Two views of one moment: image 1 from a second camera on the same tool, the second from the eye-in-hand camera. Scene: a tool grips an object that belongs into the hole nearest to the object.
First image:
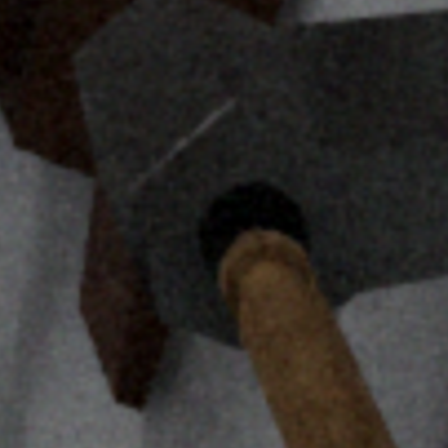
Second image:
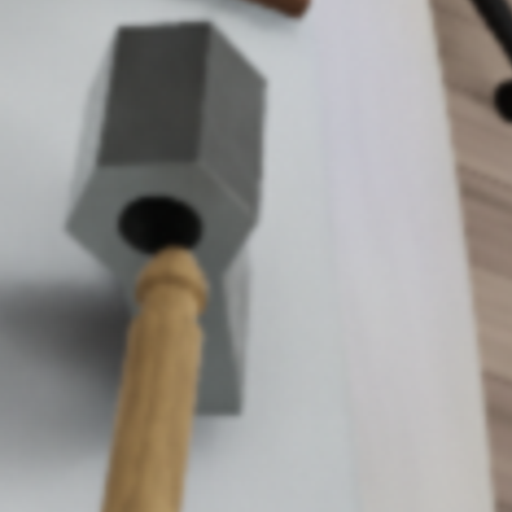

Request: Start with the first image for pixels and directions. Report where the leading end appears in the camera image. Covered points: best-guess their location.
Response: [255, 255]
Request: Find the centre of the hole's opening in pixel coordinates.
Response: [254, 241]
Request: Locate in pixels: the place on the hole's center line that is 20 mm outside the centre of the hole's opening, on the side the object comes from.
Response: [300, 331]
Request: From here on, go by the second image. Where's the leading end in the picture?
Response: [175, 261]
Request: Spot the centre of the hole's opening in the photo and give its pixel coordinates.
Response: [160, 226]
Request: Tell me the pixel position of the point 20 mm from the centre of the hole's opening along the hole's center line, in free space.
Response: [148, 324]
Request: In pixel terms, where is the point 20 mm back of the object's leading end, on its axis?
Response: [161, 362]
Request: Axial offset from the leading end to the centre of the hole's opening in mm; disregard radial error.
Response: 9.3 mm
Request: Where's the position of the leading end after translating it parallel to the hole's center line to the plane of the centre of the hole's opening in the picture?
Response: [180, 217]
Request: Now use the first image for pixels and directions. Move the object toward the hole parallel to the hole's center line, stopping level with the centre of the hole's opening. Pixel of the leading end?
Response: [235, 214]
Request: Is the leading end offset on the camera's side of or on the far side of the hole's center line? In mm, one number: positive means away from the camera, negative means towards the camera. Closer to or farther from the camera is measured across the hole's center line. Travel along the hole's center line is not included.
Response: -3.6
